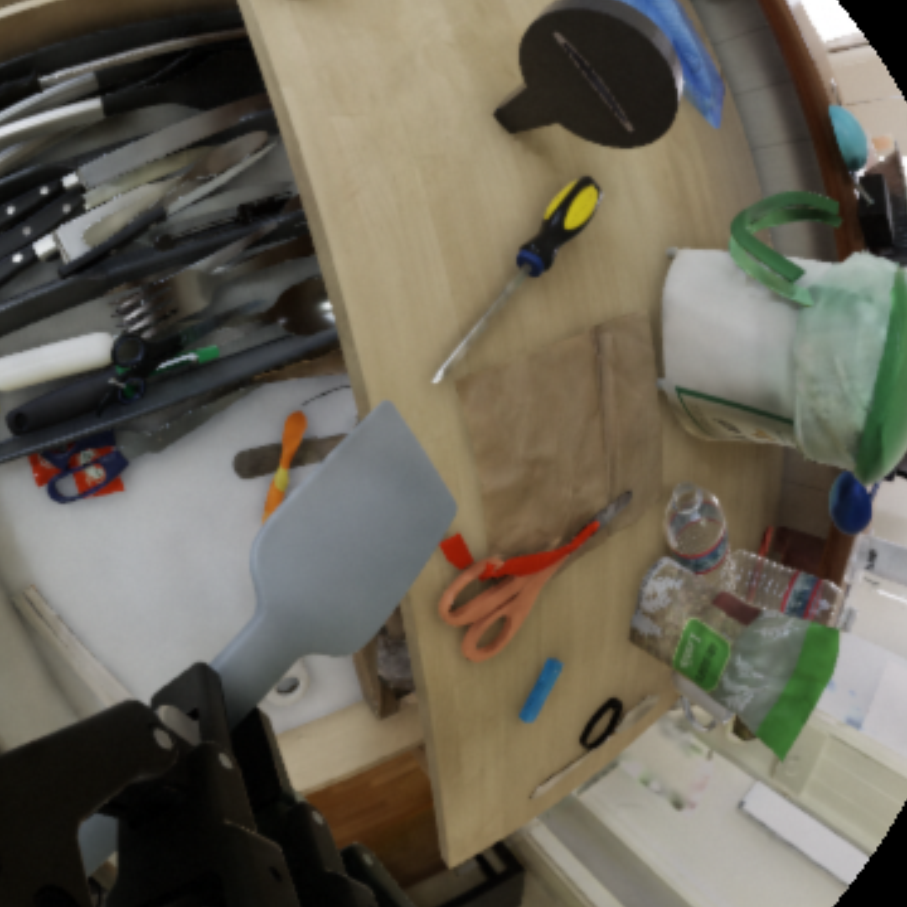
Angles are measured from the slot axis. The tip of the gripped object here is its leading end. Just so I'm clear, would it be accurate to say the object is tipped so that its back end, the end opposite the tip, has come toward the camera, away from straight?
Yes

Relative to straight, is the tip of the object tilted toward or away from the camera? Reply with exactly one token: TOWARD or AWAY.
AWAY

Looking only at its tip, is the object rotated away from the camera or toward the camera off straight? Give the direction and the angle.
Away from the camera, 24.4°

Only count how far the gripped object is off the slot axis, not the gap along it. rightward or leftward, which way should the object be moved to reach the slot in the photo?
leftward

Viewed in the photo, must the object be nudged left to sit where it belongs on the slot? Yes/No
Yes
